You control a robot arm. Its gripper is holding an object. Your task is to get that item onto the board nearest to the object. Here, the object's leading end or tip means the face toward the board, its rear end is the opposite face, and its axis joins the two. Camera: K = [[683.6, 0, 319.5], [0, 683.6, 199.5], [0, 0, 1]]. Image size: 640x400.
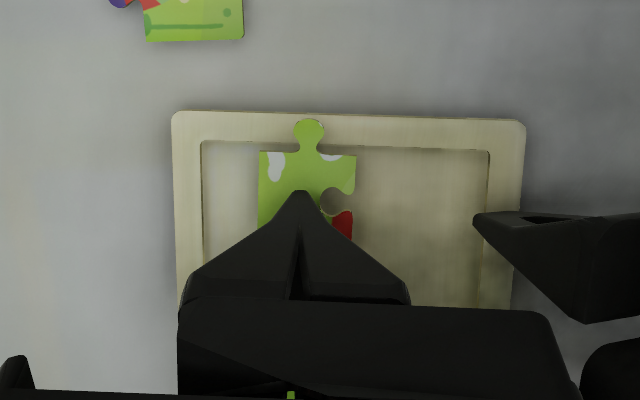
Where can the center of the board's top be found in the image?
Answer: [341, 278]
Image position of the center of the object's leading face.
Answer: [306, 198]
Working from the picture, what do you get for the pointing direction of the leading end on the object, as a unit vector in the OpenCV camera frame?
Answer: [0.01, -0.26, 0.97]
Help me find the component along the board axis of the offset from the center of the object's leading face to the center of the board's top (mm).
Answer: 3 mm
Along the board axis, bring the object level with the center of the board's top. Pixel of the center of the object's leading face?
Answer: [306, 196]
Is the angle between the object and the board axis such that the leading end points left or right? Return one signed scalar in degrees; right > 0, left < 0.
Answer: -1.3
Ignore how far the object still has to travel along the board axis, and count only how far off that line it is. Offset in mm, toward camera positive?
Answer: 26 mm
